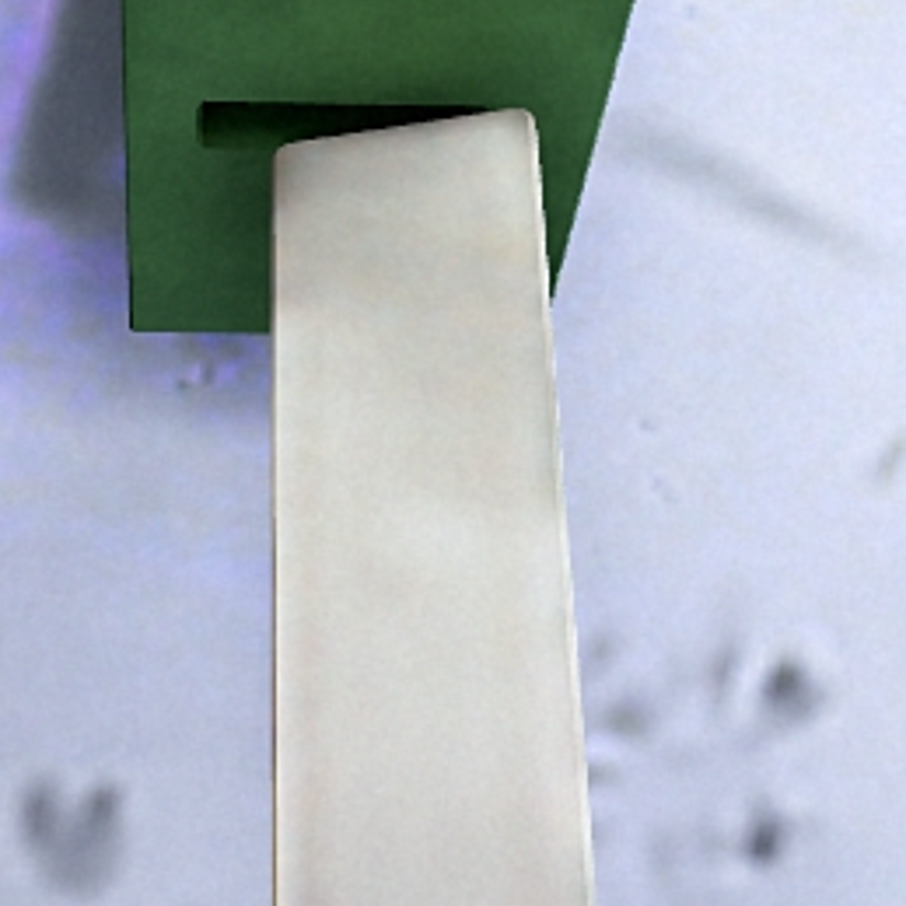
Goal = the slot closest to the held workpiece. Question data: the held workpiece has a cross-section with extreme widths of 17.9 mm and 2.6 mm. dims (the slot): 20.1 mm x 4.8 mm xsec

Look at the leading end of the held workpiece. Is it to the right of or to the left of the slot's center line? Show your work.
Leading end at (402, 135), slot at (341, 127)
Gap along the axis ≈ 2.7 mm
Pushed straight in, it lands at (401, 104)
Its miss has a component of 60.0 px to the right
Scale that way ≈ 14.57 px/mm
Offset = 60.0 / 14.57 = 4.1 mm
So: right

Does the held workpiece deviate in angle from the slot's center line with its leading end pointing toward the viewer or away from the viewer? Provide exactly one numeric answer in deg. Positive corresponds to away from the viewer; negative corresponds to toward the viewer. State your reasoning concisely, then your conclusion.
If it were straight, the held workpiece would be seen about 50° from end-on
It's seen about 47° from end-on
Its tail end leans 50 - 47 = 3° toward the viewer, so its leading end points away from the viewer
So: 3

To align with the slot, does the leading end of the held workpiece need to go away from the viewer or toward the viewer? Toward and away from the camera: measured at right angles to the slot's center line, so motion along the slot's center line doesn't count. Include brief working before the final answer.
Leading end at (402, 135), slot at (341, 127)
Gap along the axis ≈ 2.7 mm
Pushed straight in, it lands at (401, 104)
Its miss has a component of 20.6 px toward the viewer
Scale that way ≈ 9.93 px/mm
Offset = 20.6 / 9.93 = 2.1 mm
So: away

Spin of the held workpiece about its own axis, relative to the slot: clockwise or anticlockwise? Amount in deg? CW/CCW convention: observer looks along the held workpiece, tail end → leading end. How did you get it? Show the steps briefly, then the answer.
Across its leading end, its midline runs from (272, 155) to (534, 114)
Matched to the slot, that would run from (270, 132) to (533, 138)
So it's rolled about 14° anticlockwise
So: anticlockwise, 14 deg

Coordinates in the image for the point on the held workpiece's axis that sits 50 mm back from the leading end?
(429, 796)

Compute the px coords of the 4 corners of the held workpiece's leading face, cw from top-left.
(269, 142), (533, 101), (536, 128), (276, 168)

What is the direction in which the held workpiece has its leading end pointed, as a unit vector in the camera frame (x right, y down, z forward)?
[0.01, -0.89, 0.46]

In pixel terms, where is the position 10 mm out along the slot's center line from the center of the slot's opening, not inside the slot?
(344, 244)

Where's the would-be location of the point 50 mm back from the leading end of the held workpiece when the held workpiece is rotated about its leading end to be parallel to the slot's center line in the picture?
(425, 815)
